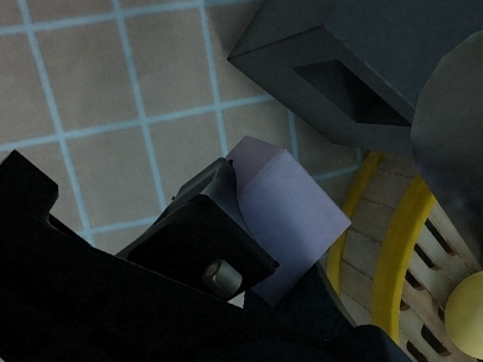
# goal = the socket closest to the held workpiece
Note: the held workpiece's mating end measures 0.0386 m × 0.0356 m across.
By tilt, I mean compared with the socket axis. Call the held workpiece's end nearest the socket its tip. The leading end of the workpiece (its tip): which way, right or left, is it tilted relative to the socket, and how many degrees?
Right, 9°
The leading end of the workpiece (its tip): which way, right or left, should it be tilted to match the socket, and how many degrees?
Left, 9°
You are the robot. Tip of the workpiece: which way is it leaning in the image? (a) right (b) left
a
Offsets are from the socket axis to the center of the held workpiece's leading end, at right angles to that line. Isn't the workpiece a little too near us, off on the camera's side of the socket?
Yes
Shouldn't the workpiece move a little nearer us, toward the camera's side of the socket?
No
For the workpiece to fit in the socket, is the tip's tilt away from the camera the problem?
Yes
